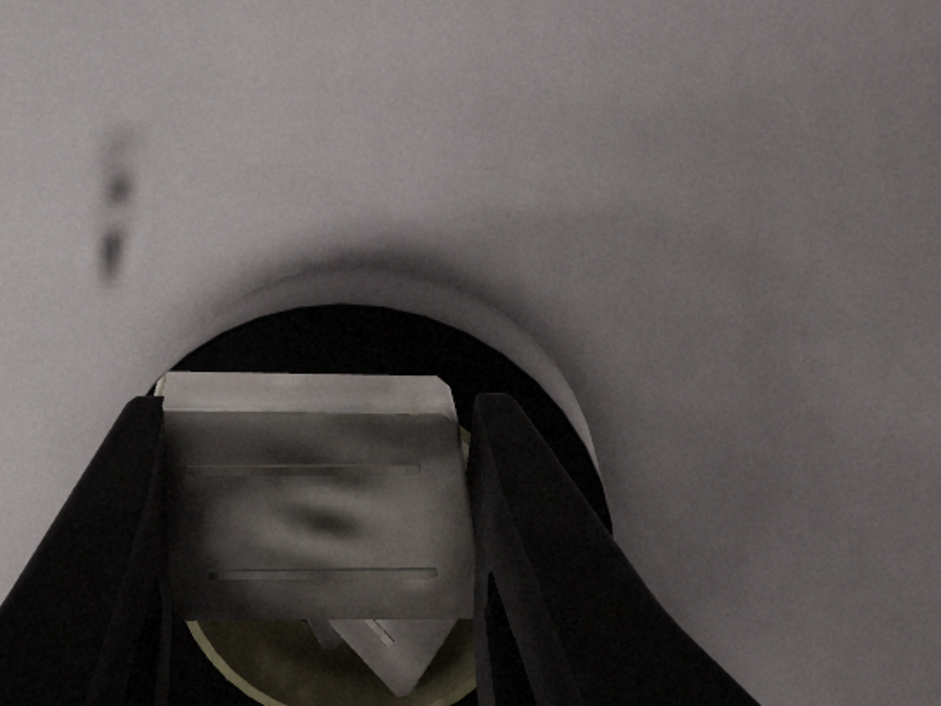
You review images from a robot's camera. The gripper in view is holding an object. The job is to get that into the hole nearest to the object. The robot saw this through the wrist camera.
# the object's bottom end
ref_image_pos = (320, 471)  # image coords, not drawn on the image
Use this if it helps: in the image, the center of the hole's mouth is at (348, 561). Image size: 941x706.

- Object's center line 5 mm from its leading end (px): (321, 498)
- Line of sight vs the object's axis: 27°
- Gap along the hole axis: 22 mm
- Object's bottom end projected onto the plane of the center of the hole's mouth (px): (341, 400)
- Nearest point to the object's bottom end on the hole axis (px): (329, 657)

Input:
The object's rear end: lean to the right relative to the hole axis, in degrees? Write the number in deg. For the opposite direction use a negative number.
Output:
8

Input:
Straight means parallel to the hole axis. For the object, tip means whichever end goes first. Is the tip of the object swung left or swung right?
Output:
It's swung left.

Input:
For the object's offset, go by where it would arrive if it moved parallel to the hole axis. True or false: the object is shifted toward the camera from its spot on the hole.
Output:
True

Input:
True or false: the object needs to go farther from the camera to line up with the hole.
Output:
True

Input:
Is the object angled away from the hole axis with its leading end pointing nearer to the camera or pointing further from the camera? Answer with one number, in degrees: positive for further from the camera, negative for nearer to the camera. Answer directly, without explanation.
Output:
-6

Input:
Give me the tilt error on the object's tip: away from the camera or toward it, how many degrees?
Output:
Toward the camera, 6°
